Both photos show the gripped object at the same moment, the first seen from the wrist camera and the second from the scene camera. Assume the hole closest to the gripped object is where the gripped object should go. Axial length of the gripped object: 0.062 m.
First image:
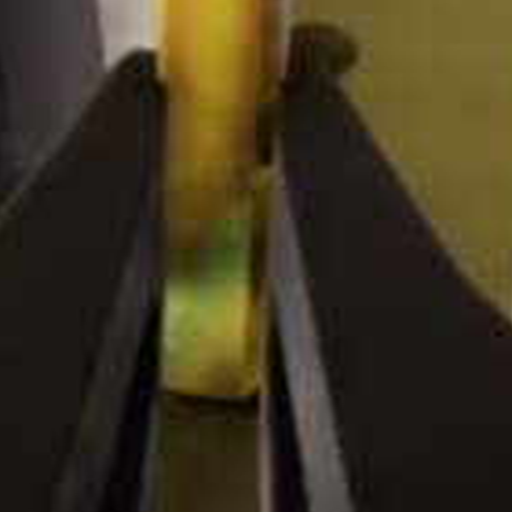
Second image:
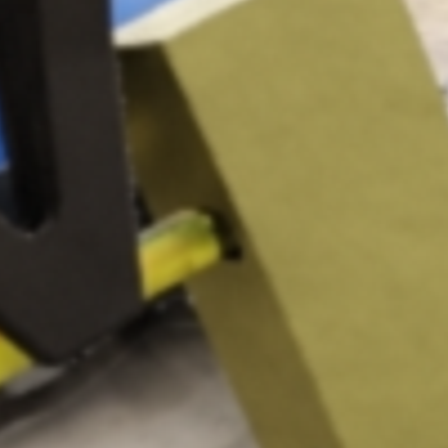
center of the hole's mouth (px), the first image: [232, 370]
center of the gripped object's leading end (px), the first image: [210, 369]
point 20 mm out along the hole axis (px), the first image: [239, 181]
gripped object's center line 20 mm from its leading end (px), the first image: [217, 181]
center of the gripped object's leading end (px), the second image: [206, 230]
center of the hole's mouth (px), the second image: [220, 234]
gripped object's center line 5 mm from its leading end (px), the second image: [173, 248]
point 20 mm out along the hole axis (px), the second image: [89, 313]
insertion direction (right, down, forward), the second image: [0.84, -0.48, 0.26]
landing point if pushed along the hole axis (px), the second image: [219, 222]
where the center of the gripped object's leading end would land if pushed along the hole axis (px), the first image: [209, 386]

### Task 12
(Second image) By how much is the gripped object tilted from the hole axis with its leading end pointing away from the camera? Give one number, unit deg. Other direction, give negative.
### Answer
0

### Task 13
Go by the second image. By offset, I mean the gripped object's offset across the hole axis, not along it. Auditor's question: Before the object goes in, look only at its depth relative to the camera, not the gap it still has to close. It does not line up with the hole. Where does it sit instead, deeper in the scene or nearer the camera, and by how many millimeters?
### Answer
Nearer the camera, 1.8 mm

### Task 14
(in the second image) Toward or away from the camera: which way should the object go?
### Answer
Away from the camera

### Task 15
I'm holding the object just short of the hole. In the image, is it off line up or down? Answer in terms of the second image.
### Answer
up

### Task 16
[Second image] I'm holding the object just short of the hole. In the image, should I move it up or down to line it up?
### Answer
down

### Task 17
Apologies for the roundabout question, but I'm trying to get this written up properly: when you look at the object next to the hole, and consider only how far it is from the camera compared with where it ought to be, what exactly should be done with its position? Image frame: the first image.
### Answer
Move it farther from the camera

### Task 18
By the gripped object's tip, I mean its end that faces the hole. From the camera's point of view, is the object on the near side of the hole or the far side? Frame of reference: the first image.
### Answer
The near side.
